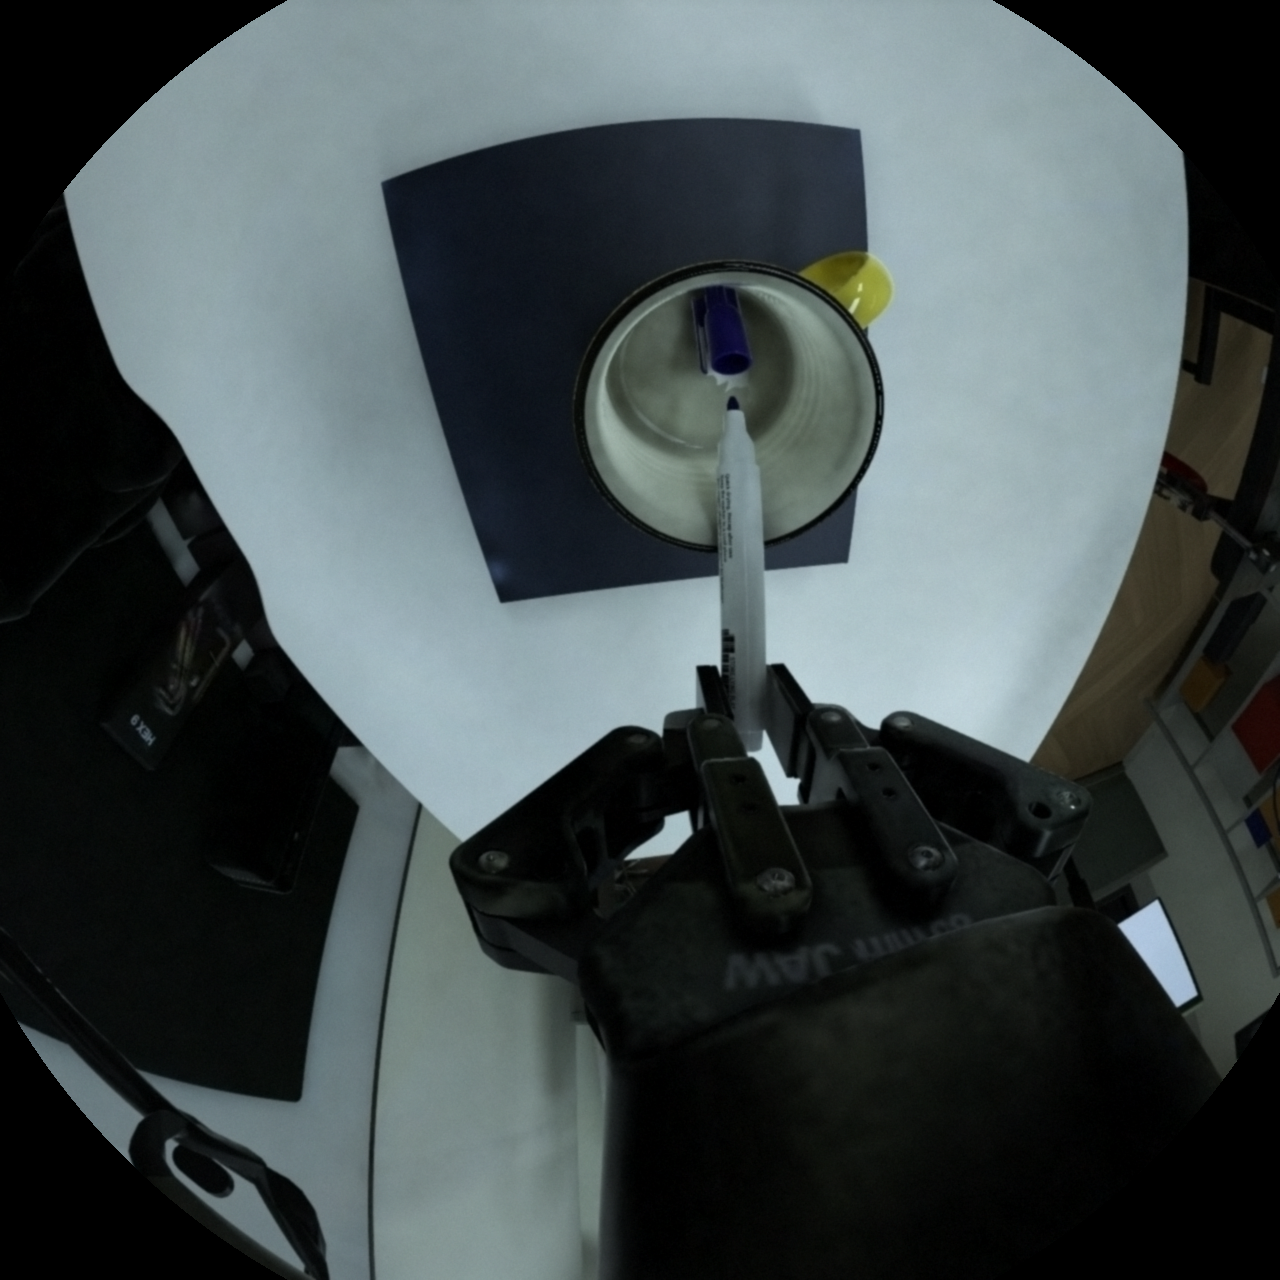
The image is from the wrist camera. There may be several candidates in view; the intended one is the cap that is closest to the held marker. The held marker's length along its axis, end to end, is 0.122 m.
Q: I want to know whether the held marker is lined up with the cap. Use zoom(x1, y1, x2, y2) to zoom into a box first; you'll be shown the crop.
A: zoom(640, 320, 800, 480)
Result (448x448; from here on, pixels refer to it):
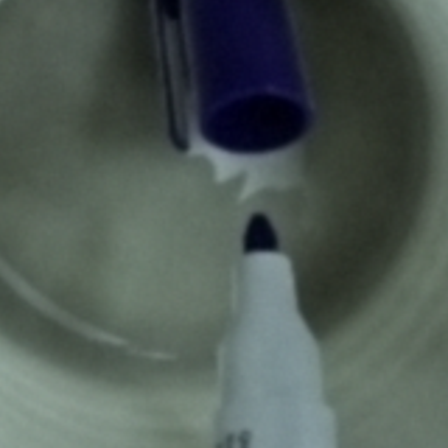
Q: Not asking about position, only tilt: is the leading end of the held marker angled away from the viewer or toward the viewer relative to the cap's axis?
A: Toward
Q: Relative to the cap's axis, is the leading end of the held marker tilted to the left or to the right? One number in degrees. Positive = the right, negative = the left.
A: 4.1
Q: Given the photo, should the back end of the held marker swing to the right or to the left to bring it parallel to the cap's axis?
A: Right
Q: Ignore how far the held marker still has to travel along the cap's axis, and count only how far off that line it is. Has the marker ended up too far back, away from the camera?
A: No
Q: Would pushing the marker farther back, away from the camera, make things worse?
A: No
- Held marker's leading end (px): [258, 213]
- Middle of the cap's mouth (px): [257, 123]
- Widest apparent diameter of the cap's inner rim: 98 px
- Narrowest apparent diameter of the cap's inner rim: 55 px
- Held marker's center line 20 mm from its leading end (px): [268, 354]
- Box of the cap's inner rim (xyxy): [208, 95, 305, 150]
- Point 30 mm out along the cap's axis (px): [288, 311]
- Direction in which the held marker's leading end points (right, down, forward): [-0.01, -1.00, 0.02]
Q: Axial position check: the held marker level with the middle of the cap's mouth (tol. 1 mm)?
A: No
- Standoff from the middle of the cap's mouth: 16.9 mm
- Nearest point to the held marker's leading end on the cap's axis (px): [274, 225]
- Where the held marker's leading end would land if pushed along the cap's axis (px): [240, 110]
